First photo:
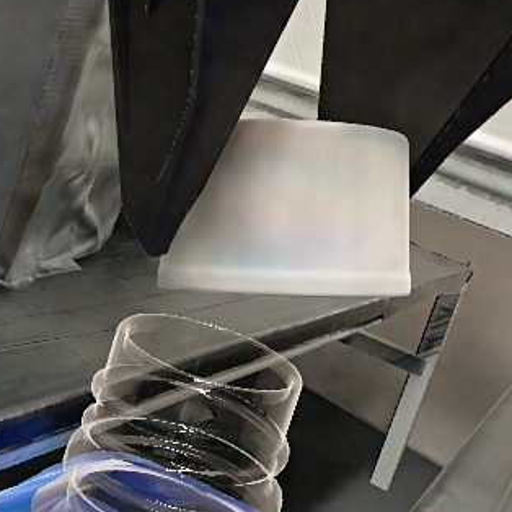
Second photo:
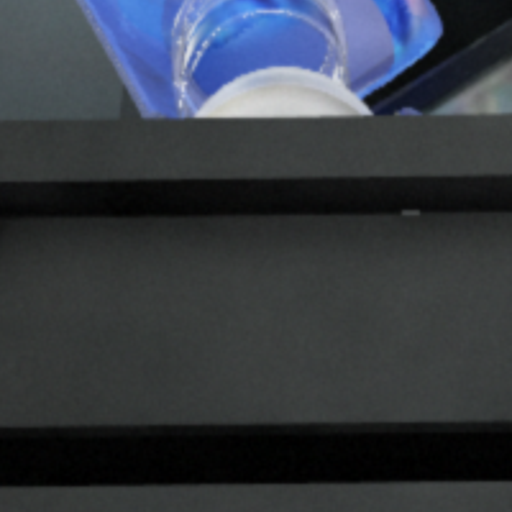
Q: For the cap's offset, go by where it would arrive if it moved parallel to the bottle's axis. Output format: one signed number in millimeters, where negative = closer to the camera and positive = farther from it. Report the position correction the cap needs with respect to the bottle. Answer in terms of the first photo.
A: 6.5
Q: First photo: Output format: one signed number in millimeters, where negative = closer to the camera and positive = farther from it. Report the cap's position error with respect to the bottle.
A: -6.5
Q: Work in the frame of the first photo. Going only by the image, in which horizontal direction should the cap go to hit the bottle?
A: Leftward
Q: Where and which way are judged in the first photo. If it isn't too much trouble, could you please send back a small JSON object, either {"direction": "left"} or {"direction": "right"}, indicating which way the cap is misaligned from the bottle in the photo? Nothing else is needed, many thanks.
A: {"direction": "right"}
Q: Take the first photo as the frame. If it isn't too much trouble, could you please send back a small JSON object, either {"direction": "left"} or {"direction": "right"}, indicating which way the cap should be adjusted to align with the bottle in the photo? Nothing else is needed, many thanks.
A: {"direction": "left"}
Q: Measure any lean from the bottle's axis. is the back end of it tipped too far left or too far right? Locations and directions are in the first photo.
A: left
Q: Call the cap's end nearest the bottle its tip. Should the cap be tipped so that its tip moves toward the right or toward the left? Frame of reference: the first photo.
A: Its tip should move toward the left.
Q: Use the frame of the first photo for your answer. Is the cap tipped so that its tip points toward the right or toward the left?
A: Its tip points toward the right.
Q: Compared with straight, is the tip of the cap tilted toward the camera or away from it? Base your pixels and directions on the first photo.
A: The tip is tilted 10° toward the camera.
